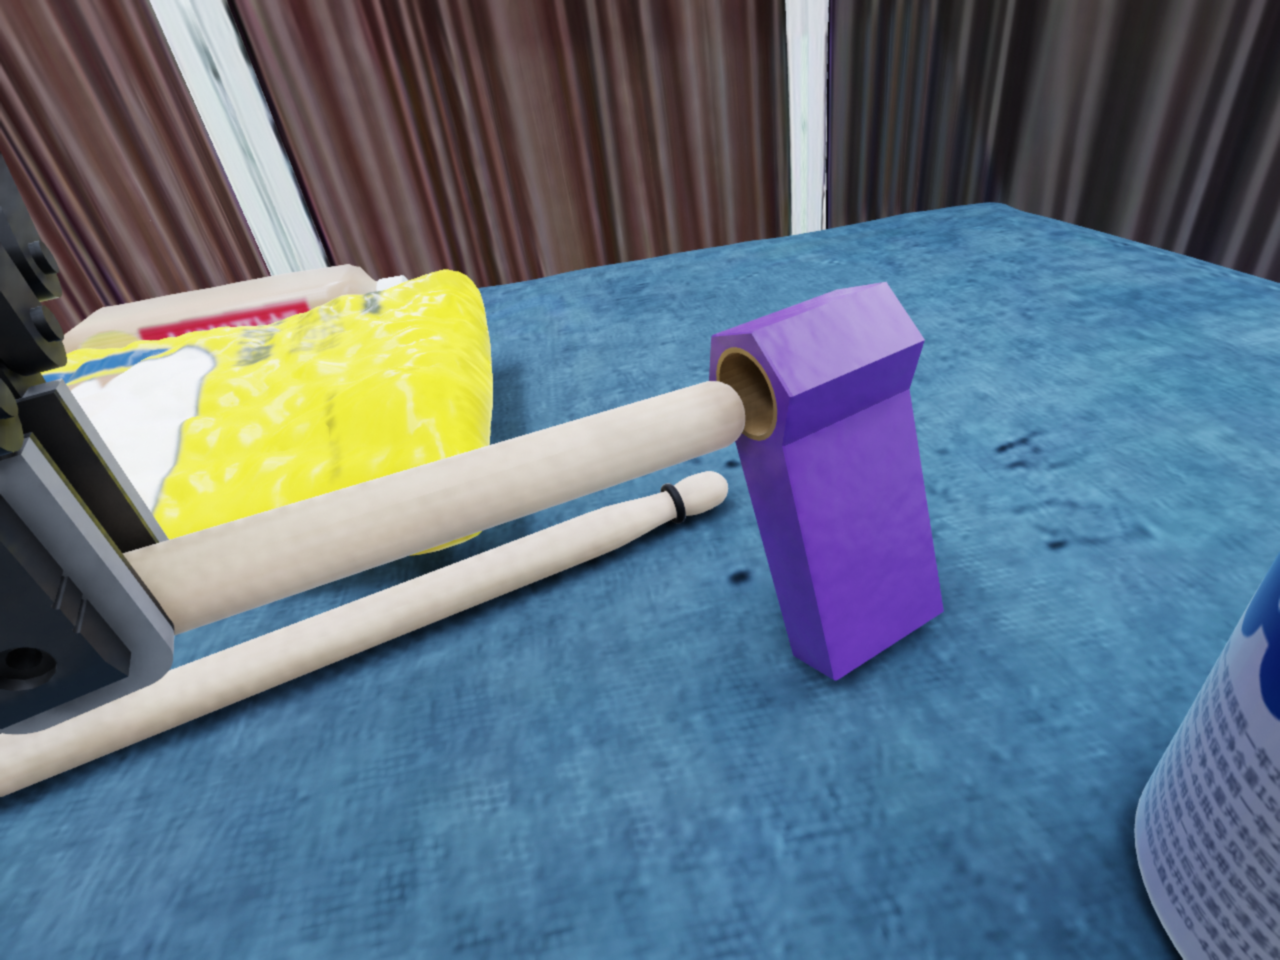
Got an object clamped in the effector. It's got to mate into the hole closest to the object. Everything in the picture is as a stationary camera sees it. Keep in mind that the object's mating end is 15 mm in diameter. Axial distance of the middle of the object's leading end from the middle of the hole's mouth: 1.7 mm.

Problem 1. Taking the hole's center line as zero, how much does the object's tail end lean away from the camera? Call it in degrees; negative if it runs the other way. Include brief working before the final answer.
If it were straight, the object would be seen about 59° from end-on
It's seen about 57° from end-on
Its tail end leans 59 - 57 = 2° toward the camera, so its leading end points away from the camera
Final answer: -2
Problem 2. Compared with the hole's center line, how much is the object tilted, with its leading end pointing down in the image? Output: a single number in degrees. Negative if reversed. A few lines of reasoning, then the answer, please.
Leading end at [734, 408]
50 mm back along its center line: [523, 475]
If it were straight, that would be at [528, 495]
The difference has a component of 20.3 px up in the image
At about 5.16 px/mm, that's 20.3 / 5.16 = 3.9 mm
Its tail end leans asin(3.9 / 50) = 4° that way, so its leading end points down in the image
Final answer: 4
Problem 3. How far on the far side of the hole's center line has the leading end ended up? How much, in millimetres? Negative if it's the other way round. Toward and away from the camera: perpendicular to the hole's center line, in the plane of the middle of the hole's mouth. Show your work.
Leading end at [734, 408], hole at [745, 394]
Gap along the axis ≈ 1.7 mm
Pushed straight in, it lands at [740, 406]
Its miss has a component of 8.9 px away from the camera
Scale that way ≈ 2.41 px/mm
Offset = 8.9 / 2.41 = 3.7 mm
Final answer: 3.7
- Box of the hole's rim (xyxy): [719, 352, 773, 435]
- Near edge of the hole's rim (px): [768, 384]
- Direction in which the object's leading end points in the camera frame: [0.87, -0.30, 0.40]
